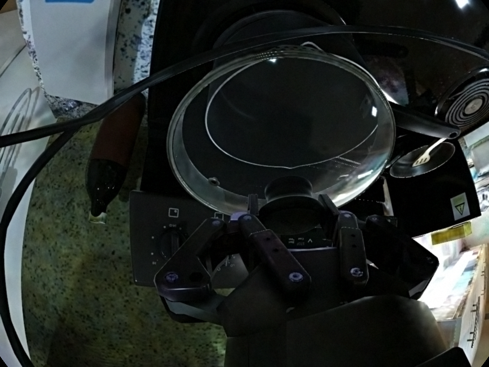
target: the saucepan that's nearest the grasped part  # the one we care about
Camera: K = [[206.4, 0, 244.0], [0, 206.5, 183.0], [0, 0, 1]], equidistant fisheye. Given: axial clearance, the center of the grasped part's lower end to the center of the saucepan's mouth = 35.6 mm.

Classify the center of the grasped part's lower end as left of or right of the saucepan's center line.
Left

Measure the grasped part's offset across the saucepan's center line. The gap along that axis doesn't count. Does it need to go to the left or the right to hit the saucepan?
right

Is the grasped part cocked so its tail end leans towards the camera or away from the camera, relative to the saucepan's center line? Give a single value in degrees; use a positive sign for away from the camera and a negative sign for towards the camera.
-15

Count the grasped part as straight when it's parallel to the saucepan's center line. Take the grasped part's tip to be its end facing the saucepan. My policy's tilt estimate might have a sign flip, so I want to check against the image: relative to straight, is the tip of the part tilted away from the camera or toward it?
The tip is tilted away from the camera.

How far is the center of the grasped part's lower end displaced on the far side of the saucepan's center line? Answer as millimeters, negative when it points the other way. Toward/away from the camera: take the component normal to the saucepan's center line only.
-21.5

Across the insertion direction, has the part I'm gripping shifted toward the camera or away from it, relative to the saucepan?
It has shifted toward the camera.

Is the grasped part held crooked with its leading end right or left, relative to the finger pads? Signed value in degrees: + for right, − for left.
0

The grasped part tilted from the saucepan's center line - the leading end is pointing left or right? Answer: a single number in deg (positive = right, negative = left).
-1

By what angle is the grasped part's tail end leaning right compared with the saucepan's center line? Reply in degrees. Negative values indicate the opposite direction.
+1

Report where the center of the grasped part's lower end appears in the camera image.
[282, 146]

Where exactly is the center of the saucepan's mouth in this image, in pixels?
[297, 127]

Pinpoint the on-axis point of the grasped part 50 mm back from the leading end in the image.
[288, 189]

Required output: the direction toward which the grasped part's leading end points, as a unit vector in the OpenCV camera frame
[0.03, -0.81, 0.59]

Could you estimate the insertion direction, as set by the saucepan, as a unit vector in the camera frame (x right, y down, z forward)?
[-0.02, -0.93, 0.37]

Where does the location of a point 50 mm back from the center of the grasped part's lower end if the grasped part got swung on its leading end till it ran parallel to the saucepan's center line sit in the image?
[288, 195]

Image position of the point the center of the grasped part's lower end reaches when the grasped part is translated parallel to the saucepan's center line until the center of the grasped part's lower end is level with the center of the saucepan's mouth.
[278, 118]
